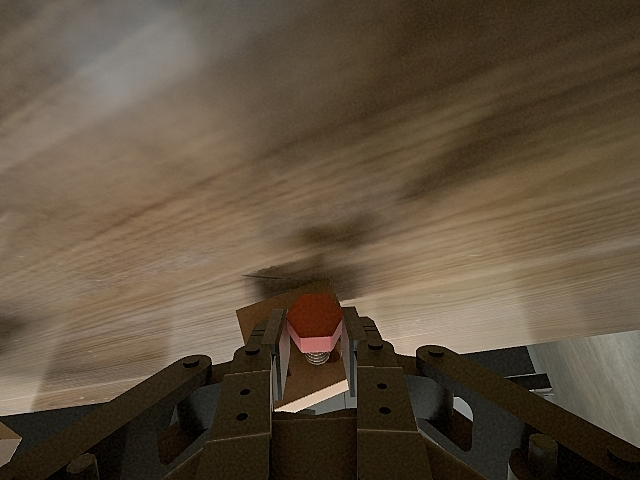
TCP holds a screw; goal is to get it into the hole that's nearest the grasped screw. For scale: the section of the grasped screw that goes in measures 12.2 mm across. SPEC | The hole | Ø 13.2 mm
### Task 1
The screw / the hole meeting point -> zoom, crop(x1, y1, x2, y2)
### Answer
crop(280, 290, 390, 400)
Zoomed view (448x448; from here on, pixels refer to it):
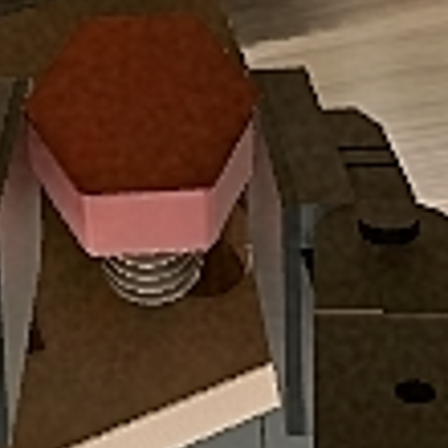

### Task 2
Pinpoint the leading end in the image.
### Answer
[152, 259]

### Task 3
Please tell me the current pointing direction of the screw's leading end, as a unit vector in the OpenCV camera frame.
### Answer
[0.03, 0.72, 0.69]

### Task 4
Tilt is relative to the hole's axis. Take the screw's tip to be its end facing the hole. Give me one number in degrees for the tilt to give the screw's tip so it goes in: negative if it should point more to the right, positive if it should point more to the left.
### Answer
+2°

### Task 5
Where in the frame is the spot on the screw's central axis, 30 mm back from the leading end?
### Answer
[143, 119]

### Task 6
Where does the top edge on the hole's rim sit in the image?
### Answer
[201, 189]

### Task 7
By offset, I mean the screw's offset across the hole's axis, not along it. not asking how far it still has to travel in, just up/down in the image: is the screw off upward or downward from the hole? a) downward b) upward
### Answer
a

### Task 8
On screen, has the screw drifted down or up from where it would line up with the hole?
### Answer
Down

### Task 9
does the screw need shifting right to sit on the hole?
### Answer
yes

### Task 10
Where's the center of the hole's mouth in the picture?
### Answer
[202, 242]

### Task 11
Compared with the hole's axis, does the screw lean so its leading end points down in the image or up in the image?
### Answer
Down

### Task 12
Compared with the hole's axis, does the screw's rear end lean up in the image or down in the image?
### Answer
Up

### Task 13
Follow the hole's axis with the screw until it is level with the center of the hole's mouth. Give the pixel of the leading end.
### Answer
[152, 266]

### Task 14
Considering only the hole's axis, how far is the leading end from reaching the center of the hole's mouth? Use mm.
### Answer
Can't tell exactly when looking along the axis: about 0 to 8 mm. A look from the side would settle it.
